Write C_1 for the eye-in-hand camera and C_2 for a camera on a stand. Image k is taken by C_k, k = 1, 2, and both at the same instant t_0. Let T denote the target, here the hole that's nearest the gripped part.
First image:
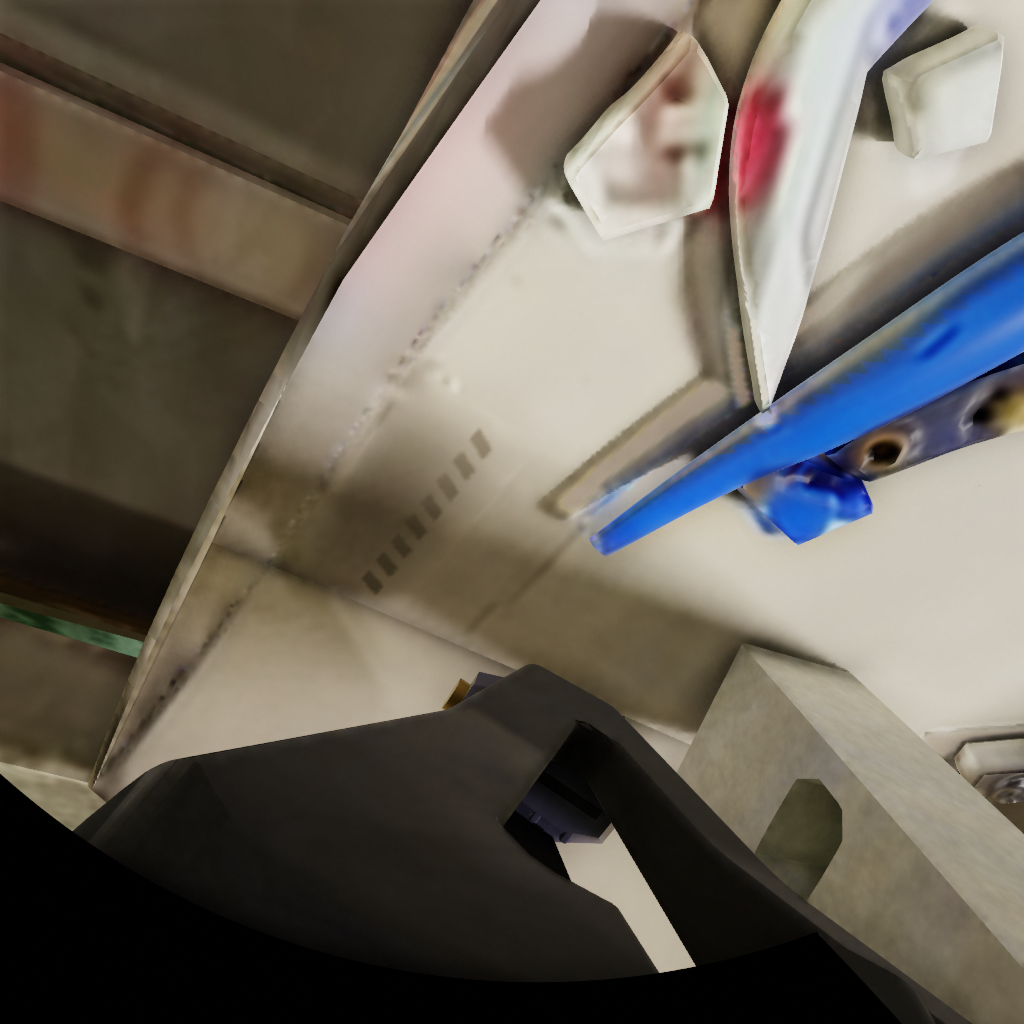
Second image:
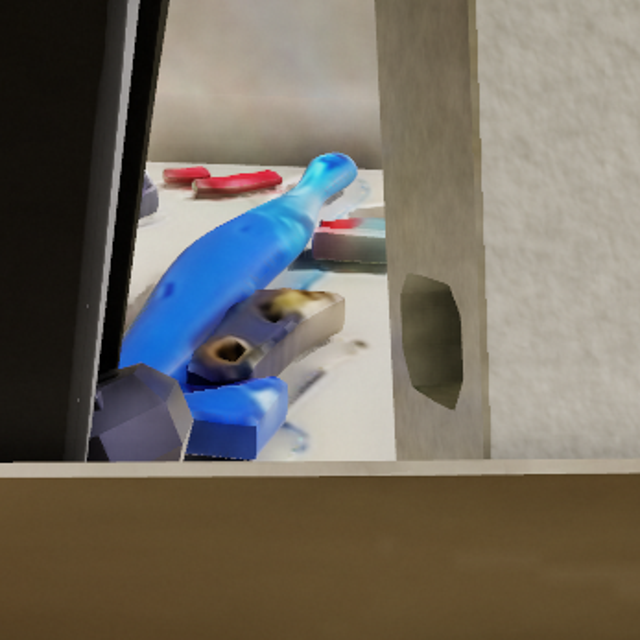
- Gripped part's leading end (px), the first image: (622, 809)
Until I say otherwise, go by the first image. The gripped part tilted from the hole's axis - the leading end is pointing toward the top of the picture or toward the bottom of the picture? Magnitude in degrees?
Down, 21 degrees
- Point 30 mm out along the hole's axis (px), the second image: (111, 366)
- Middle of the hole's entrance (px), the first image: (795, 846)
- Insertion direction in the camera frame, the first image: [0.93, 0.29, 0.24]
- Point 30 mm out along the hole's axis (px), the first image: (602, 806)
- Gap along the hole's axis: 24.5 mm
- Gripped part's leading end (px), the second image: (180, 411)
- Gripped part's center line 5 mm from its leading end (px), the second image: (127, 430)
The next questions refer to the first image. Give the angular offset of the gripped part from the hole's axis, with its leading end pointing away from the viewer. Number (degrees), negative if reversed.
-7
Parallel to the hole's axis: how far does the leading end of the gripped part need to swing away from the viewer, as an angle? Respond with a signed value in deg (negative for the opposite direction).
7
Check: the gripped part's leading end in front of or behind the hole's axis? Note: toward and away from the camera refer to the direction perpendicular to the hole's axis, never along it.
Behind
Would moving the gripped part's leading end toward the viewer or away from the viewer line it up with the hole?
Toward
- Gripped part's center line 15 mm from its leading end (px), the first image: (532, 748)
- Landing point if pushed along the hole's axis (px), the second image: (440, 386)
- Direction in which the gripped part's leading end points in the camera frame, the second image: [0.94, -0.35, 0.01]
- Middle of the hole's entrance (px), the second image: (429, 339)
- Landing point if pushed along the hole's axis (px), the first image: (771, 840)
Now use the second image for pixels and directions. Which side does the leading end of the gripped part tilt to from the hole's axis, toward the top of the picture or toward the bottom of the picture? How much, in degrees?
Up, 15 degrees
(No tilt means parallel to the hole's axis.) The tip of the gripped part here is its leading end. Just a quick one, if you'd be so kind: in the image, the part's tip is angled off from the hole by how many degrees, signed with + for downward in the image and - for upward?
-15°
